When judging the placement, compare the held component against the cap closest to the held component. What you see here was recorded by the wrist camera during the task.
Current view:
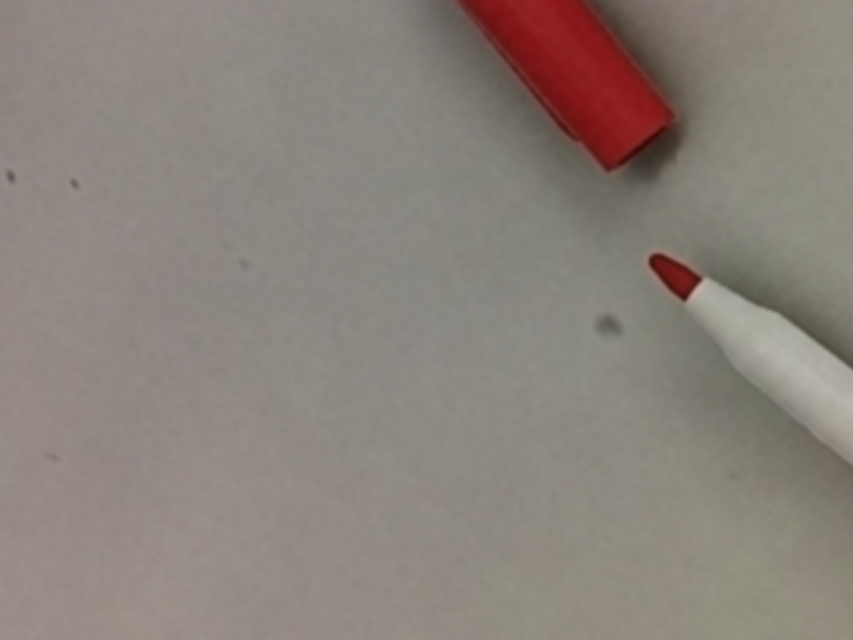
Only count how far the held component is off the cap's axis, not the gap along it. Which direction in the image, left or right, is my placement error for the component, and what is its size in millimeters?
Left, 8 mm
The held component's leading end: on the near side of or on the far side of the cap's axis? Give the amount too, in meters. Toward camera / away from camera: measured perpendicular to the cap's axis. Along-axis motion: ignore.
Can't tell exactly from this view: probably between 0.012 m to the near side and 0.007 m to the far side. I'd look again from closer, or from another side.
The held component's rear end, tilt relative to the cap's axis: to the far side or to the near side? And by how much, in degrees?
near side, 8 degrees
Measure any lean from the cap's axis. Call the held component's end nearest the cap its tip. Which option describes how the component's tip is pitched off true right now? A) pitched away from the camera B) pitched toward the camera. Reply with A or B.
A
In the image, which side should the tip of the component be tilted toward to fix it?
Right
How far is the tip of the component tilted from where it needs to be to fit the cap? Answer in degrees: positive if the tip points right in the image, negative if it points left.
-12°
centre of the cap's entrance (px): (642, 145)
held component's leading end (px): (650, 256)
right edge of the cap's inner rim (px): (673, 120)
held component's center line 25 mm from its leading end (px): (821, 392)
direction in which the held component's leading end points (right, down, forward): [-0.78, -0.61, 0.14]
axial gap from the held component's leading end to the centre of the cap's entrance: 0.011 m
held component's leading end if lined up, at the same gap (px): (699, 214)
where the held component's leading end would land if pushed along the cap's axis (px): (591, 185)
